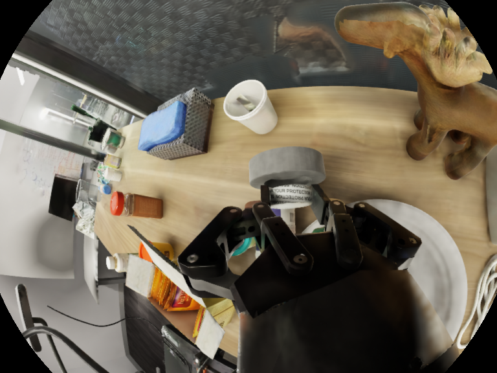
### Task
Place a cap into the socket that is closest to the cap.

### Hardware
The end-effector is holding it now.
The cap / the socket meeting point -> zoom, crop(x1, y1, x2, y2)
crop(240, 120, 350, 230)
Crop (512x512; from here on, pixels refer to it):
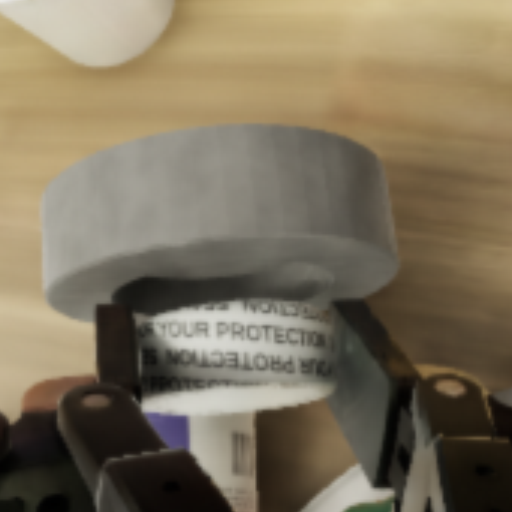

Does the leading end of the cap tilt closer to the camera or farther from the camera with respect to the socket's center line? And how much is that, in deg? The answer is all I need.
Farther, 1.2°

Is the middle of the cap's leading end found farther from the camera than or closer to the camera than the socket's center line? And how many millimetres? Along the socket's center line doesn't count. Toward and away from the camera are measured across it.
Unclear from this view: probably between 13.0 mm closer and 1.0 mm closer. A closer look or another angle would help.
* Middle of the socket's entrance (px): (222,292)
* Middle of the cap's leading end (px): (230,323)
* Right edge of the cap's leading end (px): (328,315)
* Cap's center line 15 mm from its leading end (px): (236,399)
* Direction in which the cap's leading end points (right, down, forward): [-0.03, -0.97, 0.25]
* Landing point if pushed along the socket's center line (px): (226,286)
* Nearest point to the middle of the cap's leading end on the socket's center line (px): (226,328)
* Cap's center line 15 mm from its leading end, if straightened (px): (236,399)
